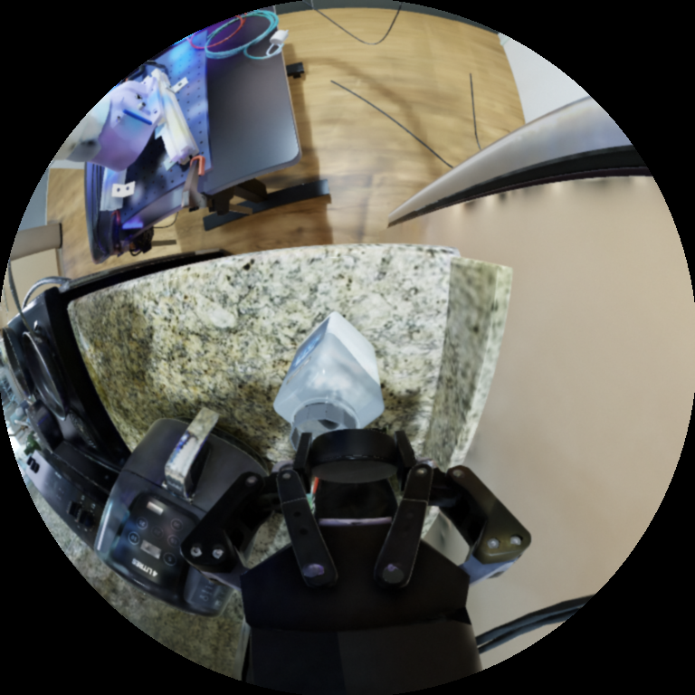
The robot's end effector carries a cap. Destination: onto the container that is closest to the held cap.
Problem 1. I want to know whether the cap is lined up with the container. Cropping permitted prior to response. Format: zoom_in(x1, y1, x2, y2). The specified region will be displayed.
zoom_in(250, 340, 510, 600)
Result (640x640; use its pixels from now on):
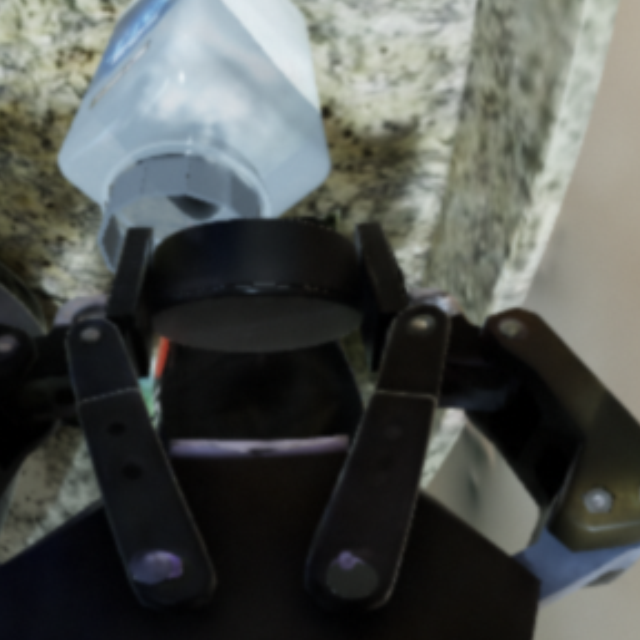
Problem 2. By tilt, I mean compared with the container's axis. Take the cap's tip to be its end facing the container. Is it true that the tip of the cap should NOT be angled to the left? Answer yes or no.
yes
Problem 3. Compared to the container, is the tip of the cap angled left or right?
Left.
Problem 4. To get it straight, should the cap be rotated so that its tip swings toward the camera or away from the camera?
Away from the camera
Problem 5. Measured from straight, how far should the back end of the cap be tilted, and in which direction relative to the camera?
19°, toward the camera
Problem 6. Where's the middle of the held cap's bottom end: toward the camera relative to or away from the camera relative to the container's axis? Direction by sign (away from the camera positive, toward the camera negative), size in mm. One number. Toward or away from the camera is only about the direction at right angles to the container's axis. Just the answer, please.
-11.6
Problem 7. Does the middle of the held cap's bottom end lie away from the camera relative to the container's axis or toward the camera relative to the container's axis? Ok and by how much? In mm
toward, 11.6 mm
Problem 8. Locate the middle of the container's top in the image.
(179, 252)
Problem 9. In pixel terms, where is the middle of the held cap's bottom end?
(255, 261)
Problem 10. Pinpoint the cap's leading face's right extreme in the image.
(356, 260)
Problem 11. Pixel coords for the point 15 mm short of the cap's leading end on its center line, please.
(256, 314)
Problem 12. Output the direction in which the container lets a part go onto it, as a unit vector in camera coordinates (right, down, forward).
[0.02, -0.42, 0.91]
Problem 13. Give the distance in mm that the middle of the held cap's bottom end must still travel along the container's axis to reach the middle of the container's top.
12.2 mm
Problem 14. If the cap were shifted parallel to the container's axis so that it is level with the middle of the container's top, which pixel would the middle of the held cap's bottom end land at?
(255, 230)
